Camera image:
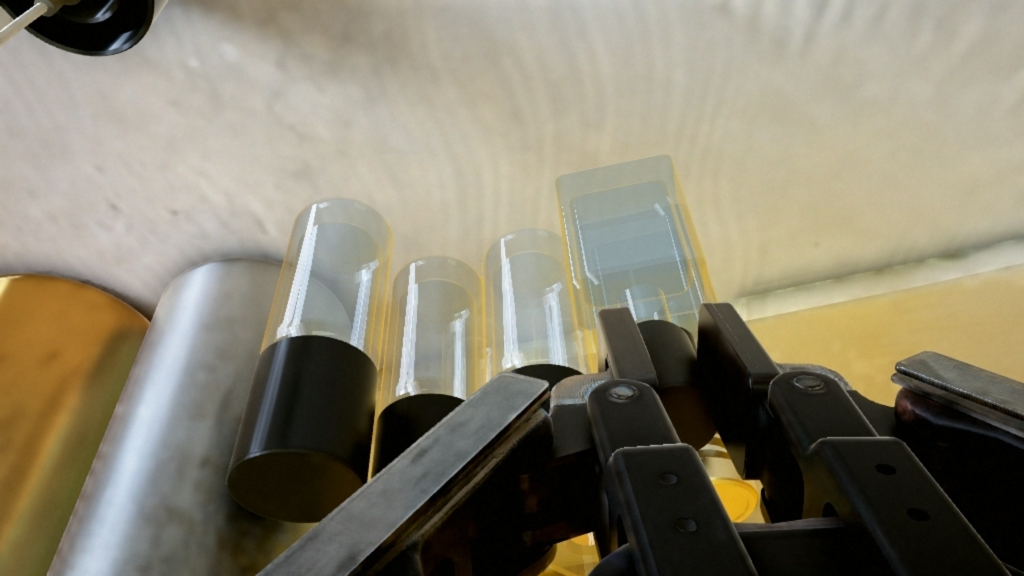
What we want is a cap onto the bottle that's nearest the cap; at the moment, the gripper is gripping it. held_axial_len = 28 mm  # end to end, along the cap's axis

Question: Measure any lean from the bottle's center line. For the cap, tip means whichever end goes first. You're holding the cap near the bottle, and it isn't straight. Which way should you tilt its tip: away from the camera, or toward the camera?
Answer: toward

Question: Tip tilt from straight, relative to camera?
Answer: 17° away from the camera.

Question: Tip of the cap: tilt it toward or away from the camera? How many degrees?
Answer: Toward, 17°

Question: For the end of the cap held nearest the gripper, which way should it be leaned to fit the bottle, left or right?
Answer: left

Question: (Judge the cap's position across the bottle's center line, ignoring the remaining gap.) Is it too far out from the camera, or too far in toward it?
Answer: Too far in toward the camera, 2 mm.

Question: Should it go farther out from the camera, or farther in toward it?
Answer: Farther out from the camera, 2 mm.

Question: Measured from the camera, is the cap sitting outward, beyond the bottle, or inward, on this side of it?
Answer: Inward
